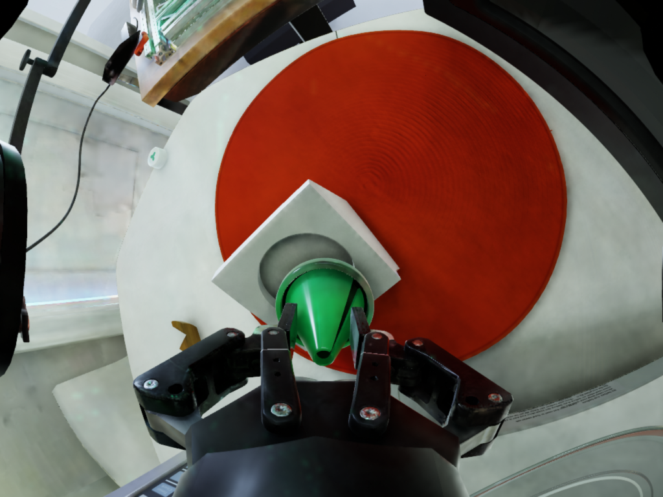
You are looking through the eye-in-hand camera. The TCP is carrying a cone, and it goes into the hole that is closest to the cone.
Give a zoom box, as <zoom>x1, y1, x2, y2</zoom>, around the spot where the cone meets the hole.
<zoom>200, 170, 460, 430</zoom>
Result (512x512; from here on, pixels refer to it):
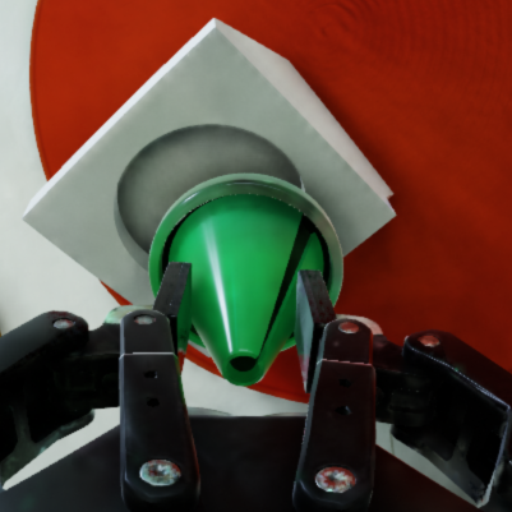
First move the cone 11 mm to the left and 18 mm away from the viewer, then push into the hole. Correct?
Not yet. That move goes the wrong way. Swing the cone's tail end 4° to the right and 12° away from the viewer, pivoting on its leading end. Shift the cone 11 mm to the left and 18 mm toward the viewer. Then push it straight in.
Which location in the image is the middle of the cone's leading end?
x=246, y=264
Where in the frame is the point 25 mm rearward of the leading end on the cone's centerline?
x=245, y=294
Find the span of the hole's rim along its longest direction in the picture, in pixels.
193
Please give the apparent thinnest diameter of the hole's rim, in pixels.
166
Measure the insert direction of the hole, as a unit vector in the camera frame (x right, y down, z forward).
[-0.10, -0.42, 0.90]
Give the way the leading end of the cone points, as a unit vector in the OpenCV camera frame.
[-0.01, -0.23, 0.97]
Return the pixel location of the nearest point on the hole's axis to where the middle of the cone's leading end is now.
x=211, y=227
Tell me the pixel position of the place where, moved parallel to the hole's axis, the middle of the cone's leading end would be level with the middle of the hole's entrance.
x=244, y=250
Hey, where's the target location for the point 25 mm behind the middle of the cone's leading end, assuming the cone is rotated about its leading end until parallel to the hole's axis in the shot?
x=252, y=307
